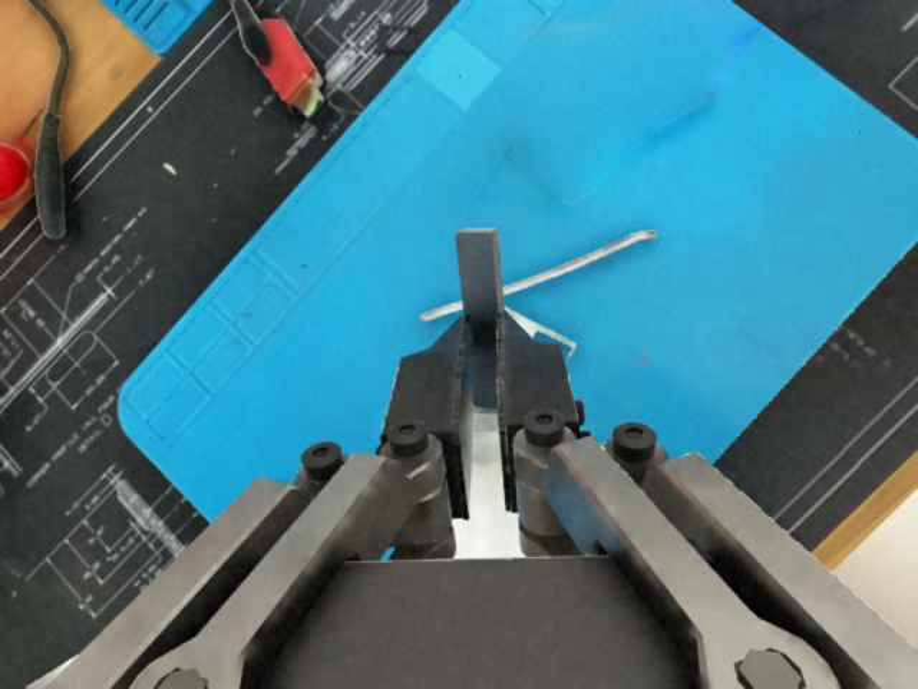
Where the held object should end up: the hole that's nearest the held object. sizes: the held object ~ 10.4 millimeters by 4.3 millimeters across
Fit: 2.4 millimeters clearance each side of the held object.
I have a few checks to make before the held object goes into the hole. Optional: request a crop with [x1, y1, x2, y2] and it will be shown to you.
[370, 260, 560, 450]
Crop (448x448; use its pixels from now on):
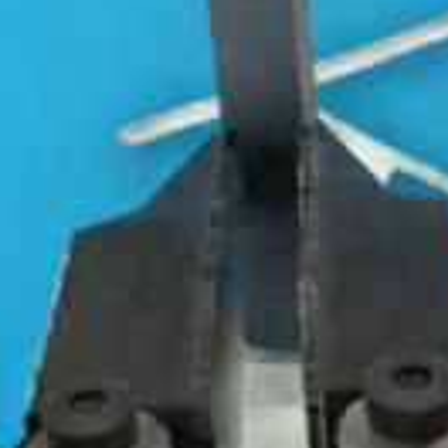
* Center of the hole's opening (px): (270, 385)
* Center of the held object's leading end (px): (290, 344)
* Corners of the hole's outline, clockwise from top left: (209, 363), (337, 365), (335, 408), (200, 406)
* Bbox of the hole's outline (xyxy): [200, 363, 337, 408]
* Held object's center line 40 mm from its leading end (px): (258, 18)
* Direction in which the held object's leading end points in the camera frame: [0.11, 0.90, 0.43]
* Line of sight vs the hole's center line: 57 degrees
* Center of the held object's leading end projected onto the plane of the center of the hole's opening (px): (291, 362)
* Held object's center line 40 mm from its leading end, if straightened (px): (280, 15)
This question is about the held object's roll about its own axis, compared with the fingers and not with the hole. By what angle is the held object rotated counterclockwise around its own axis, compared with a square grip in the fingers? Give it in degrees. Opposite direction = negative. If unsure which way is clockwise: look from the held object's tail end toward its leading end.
-23
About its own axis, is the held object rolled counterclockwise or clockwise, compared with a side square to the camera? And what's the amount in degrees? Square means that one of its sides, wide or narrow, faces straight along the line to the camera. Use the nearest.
Clockwise, 25 degrees
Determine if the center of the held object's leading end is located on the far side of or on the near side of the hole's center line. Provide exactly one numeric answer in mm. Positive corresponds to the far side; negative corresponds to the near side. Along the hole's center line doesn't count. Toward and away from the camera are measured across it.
+5
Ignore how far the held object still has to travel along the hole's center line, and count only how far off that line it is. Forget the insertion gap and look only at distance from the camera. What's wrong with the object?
Too far from the camera.
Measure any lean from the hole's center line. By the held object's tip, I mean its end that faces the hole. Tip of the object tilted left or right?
Right
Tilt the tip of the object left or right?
Left
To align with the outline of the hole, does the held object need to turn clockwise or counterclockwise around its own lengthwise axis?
Counterclockwise
